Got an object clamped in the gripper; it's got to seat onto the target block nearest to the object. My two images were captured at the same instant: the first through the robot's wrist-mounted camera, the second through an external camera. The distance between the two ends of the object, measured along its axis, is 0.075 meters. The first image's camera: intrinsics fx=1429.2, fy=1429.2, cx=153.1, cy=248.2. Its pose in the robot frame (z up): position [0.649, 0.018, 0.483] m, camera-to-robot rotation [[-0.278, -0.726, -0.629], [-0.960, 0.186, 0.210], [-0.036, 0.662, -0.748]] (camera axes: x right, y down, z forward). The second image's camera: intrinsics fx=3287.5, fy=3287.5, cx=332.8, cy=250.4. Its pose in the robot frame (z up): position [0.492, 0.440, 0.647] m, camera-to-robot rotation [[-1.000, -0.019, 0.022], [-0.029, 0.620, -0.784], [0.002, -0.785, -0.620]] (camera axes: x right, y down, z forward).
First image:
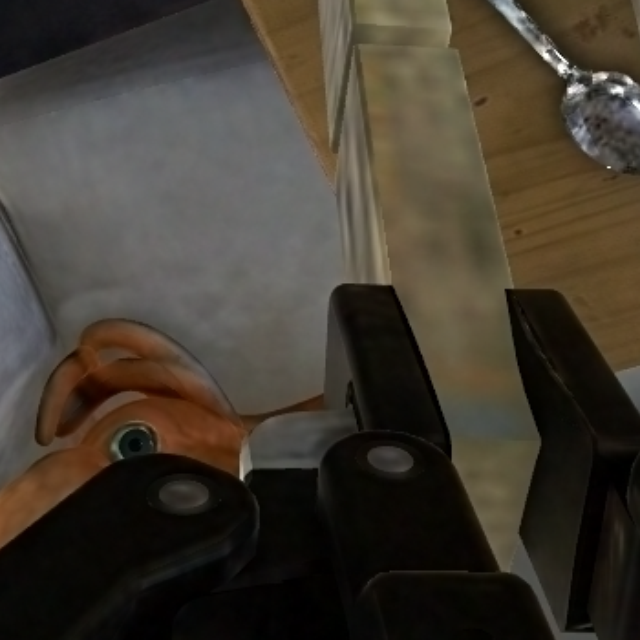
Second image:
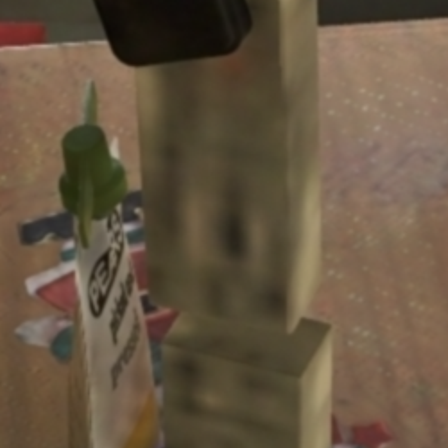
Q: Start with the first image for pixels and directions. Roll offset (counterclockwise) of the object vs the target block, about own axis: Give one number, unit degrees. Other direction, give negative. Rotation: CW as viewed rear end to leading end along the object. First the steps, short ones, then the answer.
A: Across its leading end, its midline runs from (343, 113) to (444, 118)
Matched to the target block, that would run from (343, 113) to (444, 119)
So it's rolled about 1° counterclockwise
Answer: +1
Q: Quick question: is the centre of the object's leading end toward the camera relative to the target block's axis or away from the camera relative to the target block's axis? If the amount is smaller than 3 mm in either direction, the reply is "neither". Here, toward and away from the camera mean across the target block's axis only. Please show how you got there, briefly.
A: The first image: leading end at (393, 116), target block at (389, 94)
The second image: leading end at (235, 293), target block at (246, 332)
Let g be the gap along the axis, d the offset away from the first image's camera, and s the offset to the right in the first image
s ≈ 0.2 mm
In the first image it looks 3.3 mm out along the axis: 0.59 g + 0.81 d = 3.3
In the second image it looks 6.4 mm out along the axis: 0.77 g - 0.07 d + 0.63 s = 6.4
Solving: g = 8.0 mm, d = -1.7 mm
Answer: neither
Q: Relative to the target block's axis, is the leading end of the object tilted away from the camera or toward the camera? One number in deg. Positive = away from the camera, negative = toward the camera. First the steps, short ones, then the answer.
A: Leading end at (393, 116)
50 mm back along its center line: (431, 351)
If it were straight, that would be at (430, 358)
The difference has a component of 7.1 px toward the camera
At about 5.69 px/mm, that's 7.1 / 5.69 = 1.2 mm
Its rear end leans asin(1.2 / 50) = 1° that way, so its leading end points away from the camera
Answer: +1
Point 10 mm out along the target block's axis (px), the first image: (395, 133)
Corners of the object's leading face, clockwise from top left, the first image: (353, 41), (458, 46), (431, 185), (333, 180)
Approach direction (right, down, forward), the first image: [0.04, -0.66, 0.75]
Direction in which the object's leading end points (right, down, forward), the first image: [0.04, -0.64, 0.76]
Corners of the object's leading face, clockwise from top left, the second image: (181, 251), (323, 281), (291, 336), (147, 306)
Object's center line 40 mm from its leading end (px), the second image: (225, 92)
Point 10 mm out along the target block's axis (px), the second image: (245, 285)
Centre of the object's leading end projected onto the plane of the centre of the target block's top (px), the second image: (236, 331)
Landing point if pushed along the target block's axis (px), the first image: (389, 85)
